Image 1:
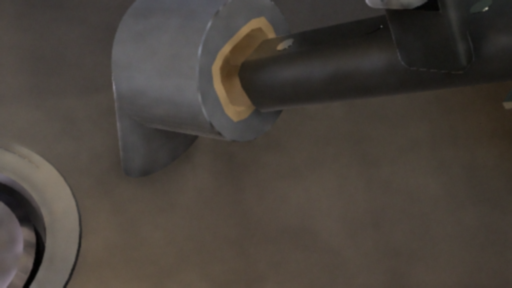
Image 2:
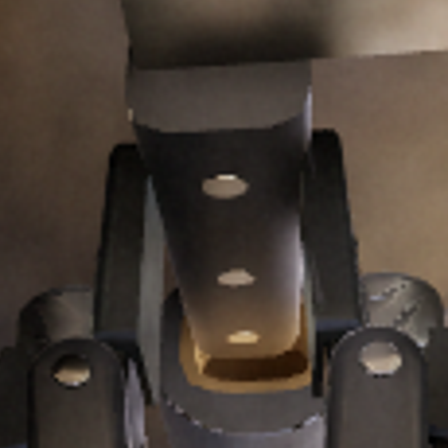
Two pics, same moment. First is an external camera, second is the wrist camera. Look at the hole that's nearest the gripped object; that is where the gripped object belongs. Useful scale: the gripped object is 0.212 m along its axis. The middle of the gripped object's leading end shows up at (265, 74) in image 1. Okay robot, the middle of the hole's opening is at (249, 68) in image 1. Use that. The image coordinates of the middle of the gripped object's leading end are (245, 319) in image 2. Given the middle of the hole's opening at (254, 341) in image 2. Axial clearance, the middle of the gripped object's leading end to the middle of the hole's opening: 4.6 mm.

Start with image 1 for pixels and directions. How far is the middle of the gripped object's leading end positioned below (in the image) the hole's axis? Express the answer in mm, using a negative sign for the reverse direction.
1.6
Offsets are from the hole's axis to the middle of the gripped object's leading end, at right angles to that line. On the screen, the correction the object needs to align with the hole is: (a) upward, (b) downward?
(a) upward
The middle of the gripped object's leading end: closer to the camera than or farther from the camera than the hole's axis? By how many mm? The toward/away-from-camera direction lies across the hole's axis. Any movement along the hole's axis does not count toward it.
Farther, 3.9 mm
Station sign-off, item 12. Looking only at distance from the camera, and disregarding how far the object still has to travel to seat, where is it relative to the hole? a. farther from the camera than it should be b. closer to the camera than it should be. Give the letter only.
a
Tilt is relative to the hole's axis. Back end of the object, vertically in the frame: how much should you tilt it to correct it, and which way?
11°, down
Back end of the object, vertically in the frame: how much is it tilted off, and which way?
11°, up
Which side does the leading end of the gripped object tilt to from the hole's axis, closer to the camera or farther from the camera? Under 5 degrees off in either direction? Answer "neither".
Farther
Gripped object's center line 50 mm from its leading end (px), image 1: (369, 56)
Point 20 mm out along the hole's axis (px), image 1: (292, 73)
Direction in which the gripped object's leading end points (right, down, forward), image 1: [-0.66, 0.06, 0.75]
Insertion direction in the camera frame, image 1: [-0.76, -0.13, 0.64]
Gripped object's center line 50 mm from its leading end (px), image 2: (234, 245)
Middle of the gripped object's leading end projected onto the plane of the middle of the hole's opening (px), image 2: (245, 328)
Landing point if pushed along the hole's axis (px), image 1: (255, 73)
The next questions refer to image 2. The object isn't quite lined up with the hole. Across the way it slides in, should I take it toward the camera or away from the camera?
toward
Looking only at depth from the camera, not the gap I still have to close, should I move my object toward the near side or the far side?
Toward the near side.
